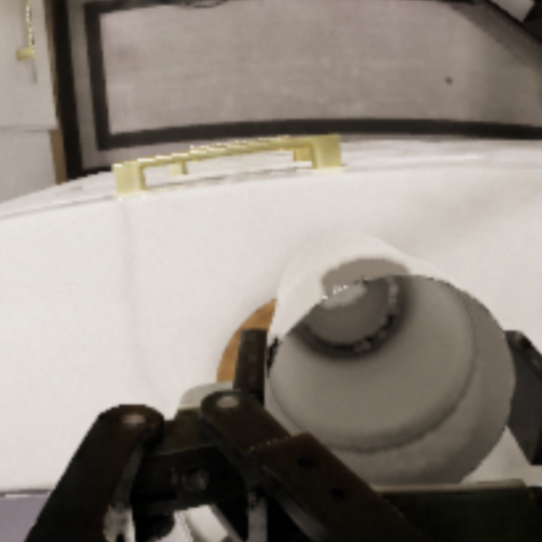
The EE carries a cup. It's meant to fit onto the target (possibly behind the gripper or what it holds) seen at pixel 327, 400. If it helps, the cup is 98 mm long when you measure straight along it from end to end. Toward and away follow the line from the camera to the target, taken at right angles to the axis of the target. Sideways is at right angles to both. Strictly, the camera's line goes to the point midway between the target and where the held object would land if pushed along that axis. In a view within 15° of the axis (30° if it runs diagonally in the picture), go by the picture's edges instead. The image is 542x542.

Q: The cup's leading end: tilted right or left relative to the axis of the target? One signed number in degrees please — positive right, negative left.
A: +1
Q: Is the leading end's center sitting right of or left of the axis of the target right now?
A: Right
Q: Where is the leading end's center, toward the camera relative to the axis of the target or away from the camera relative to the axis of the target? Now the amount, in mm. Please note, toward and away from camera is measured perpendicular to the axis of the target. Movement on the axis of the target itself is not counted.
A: Toward, 43 mm
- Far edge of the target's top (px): (360, 486)
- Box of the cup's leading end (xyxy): [287, 240, 401, 351]
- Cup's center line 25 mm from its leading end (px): (354, 315)
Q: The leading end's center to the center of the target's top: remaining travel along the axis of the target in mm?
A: Unclear at this size: roughly 0 to 24 mm. A closer look would settle it.
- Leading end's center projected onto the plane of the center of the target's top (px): (343, 295)
